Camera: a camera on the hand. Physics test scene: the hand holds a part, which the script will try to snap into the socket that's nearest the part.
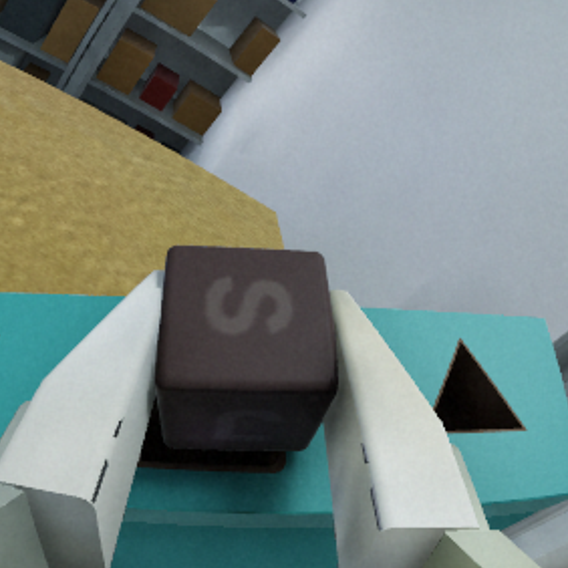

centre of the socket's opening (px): (206, 394)
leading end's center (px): (236, 388)
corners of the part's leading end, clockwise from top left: (172, 329), (298, 333), (307, 453), (164, 450)
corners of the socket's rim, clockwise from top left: (142, 328), (276, 334), (279, 466), (127, 459)
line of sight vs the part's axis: 27°
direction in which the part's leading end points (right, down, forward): [-0.05, 0.56, 0.83]
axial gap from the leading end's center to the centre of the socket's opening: 1.6 mm
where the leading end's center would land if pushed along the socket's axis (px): (235, 391)
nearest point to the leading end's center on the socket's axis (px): (206, 391)

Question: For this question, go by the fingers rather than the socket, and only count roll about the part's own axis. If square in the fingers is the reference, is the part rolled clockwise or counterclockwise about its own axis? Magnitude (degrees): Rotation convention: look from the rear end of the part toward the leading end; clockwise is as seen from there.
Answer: counterclockwise, 5°

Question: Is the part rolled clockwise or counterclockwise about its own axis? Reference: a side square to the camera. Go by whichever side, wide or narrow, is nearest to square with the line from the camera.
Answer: counterclockwise

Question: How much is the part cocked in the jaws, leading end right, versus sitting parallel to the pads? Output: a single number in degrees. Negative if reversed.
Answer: 0

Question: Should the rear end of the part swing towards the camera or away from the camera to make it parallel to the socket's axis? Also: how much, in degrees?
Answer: towards, 3°

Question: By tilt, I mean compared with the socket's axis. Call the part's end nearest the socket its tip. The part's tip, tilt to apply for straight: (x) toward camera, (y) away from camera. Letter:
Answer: y

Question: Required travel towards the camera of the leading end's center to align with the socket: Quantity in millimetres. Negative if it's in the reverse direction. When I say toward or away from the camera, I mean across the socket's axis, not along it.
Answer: 1.4
